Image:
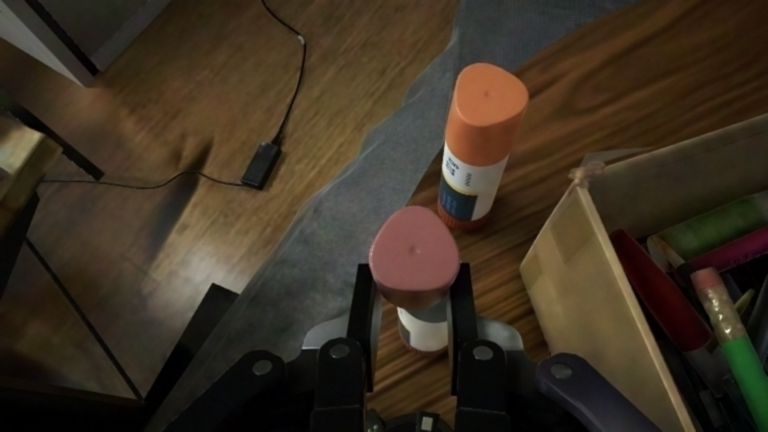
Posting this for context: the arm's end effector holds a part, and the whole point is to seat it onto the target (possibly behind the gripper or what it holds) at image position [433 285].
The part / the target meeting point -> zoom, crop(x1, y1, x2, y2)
crop(270, 150, 500, 380)
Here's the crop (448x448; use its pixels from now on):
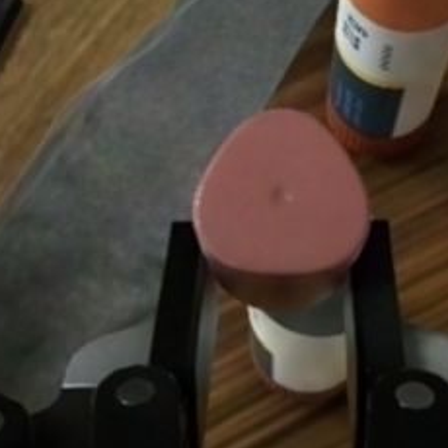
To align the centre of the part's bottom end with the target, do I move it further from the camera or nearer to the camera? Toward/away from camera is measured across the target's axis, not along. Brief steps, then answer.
Leading end at [280, 232], target at [318, 263]
Gap along the axis ≈ 13.3 mm
Pushed straight on, it lands at [279, 252]
Its miss has a component of 7.1 px further from the camera
Scale that way ≈ 5.33 px/mm
Offset = 7.1 / 5.33 = 1.3 mm
=> Nearer
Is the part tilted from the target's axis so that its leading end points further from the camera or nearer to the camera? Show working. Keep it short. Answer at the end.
If it were straight, the part would be seen about 16° from end-on
It's seen about 13° from end-on
Its upper end leans 16 - 13 = 3° nearer to the camera, so its leading end points further from the camera
=> Further
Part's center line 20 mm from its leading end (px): [281, 202]
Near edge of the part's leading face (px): [272, 312]
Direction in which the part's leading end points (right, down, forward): [0.04, 0.31, 0.95]
